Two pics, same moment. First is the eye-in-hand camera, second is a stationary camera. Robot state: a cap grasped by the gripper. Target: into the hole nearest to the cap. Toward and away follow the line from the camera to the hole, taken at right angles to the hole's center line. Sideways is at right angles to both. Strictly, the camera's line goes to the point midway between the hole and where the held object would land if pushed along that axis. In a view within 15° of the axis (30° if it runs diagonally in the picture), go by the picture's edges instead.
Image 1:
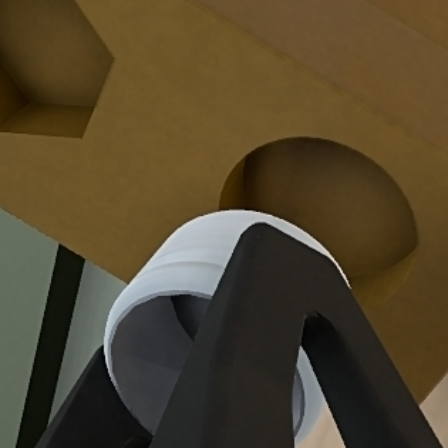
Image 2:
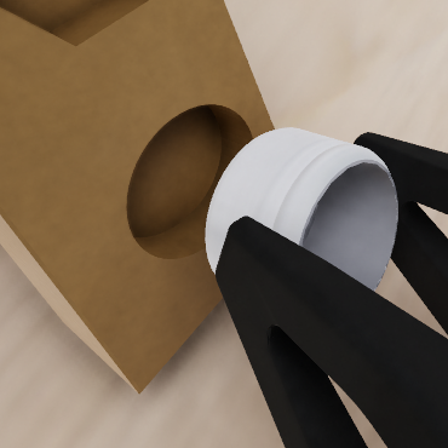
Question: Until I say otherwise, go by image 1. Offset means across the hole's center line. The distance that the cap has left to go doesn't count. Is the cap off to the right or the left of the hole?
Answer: It's off to the left.
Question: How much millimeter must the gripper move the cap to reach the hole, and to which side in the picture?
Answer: 2.8 mm to the right
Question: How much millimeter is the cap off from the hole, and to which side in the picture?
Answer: 2.8 mm to the left
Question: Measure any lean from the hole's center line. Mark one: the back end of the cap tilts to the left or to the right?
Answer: left
